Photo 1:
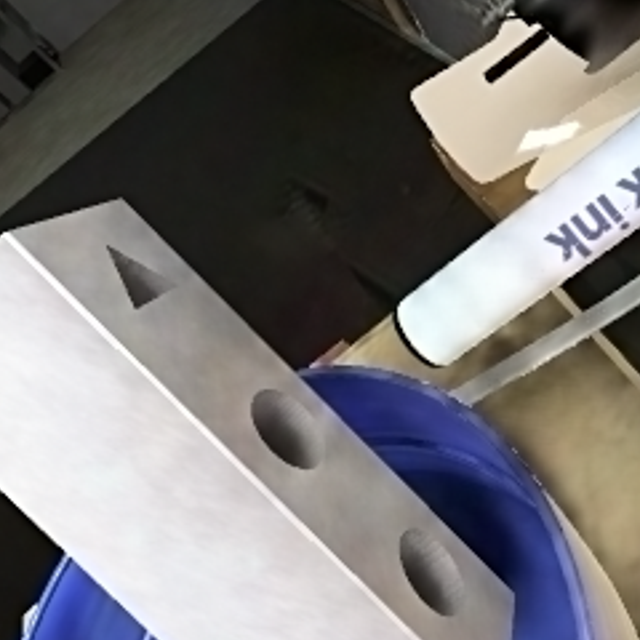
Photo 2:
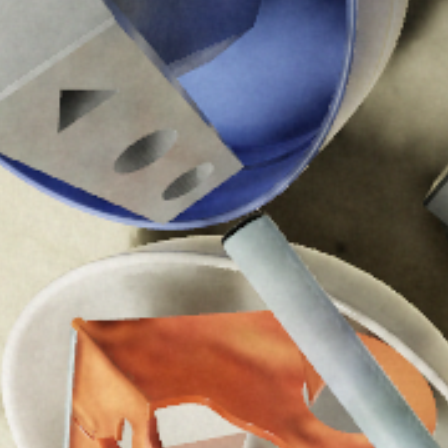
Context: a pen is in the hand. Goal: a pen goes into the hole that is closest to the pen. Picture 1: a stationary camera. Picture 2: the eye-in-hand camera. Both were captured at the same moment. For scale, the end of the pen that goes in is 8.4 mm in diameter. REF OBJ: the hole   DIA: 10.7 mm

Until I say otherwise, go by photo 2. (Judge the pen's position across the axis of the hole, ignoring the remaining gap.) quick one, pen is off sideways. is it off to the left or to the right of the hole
to the right

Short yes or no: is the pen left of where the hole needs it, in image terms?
No

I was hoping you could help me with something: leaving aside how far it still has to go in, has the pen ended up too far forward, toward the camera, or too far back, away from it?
back

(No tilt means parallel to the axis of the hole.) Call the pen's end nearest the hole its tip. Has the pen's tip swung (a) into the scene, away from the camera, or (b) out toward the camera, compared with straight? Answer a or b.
b

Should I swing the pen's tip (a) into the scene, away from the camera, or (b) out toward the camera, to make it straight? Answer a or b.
a
